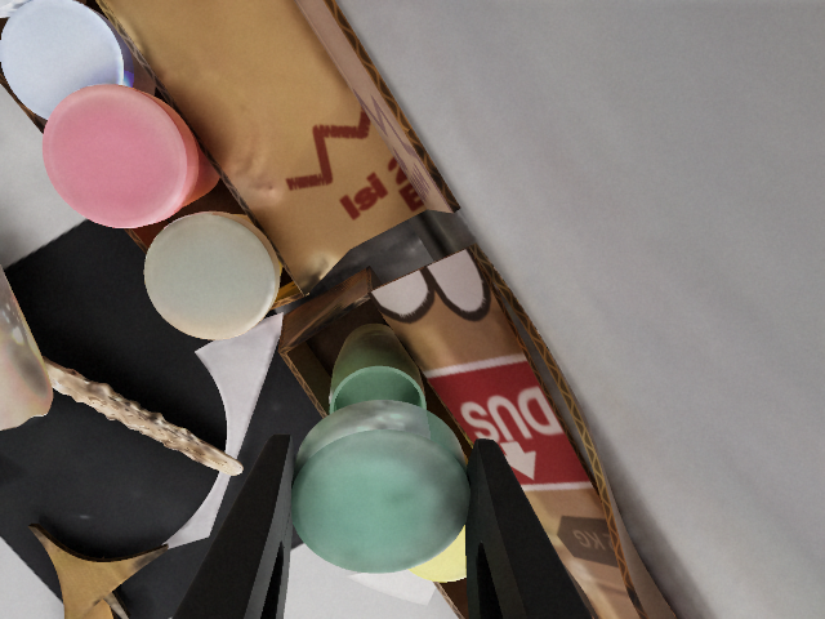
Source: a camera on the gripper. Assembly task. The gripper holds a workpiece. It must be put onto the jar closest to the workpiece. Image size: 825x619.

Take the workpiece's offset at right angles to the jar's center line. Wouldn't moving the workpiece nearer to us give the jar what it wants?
No

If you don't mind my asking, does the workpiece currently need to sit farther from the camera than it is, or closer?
farther

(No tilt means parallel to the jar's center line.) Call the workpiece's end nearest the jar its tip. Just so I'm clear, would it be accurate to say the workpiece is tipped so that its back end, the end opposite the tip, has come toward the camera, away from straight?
No
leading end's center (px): (380, 472)
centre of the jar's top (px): (378, 411)
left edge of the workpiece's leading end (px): (295, 478)
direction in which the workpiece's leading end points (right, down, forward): [-0.07, -0.37, 0.93]
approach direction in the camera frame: [-0.09, -0.24, 0.97]
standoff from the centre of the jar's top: 43.6 mm
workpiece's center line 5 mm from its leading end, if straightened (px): (381, 487)
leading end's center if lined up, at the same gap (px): (385, 510)
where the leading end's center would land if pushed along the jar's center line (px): (374, 383)
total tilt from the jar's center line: 8°
